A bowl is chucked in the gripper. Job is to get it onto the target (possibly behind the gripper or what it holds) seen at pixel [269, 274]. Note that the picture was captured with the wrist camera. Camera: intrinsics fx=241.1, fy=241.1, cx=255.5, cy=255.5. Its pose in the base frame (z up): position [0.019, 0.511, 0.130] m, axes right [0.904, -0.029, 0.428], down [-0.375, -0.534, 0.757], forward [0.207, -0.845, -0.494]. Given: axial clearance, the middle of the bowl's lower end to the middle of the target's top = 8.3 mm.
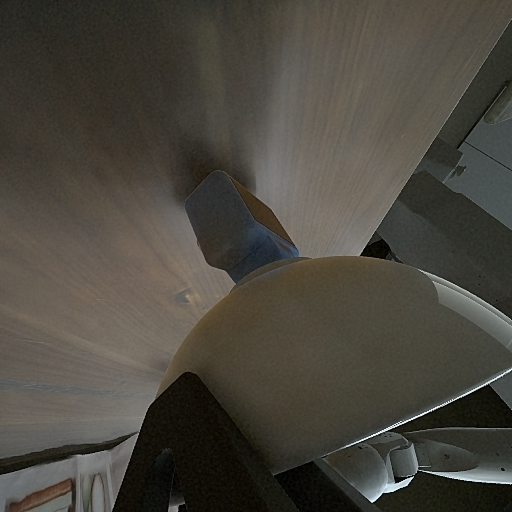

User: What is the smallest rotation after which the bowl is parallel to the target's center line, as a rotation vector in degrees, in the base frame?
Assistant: [3, 7, 0]
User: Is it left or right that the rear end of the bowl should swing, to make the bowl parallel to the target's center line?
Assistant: right
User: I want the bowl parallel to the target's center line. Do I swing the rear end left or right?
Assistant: right
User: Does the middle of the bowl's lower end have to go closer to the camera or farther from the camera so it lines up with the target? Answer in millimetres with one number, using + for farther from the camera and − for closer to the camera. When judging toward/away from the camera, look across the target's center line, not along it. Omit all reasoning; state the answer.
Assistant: -1.8
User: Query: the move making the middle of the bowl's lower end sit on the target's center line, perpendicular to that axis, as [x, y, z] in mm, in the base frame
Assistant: [0.1, 1.9, 0.0]
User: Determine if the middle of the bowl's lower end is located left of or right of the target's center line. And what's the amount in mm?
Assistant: 0.6 mm left
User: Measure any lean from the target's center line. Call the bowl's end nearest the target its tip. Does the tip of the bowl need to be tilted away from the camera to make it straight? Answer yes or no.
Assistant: no
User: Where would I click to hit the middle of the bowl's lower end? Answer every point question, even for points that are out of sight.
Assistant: (275, 287)
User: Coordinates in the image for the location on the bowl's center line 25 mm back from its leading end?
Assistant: (293, 330)
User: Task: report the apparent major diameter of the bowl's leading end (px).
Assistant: 100
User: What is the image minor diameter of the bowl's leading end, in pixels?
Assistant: 43
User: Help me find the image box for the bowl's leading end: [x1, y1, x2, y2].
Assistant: [227, 256, 321, 312]
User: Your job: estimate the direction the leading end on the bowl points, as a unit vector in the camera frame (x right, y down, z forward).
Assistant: [-0.31, -0.77, 0.55]
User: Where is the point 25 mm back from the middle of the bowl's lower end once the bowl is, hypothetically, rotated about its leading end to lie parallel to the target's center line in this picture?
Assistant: (298, 328)
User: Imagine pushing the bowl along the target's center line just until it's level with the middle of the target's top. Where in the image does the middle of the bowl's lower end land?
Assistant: (268, 276)
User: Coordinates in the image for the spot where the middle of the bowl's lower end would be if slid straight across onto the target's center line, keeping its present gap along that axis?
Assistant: (275, 286)
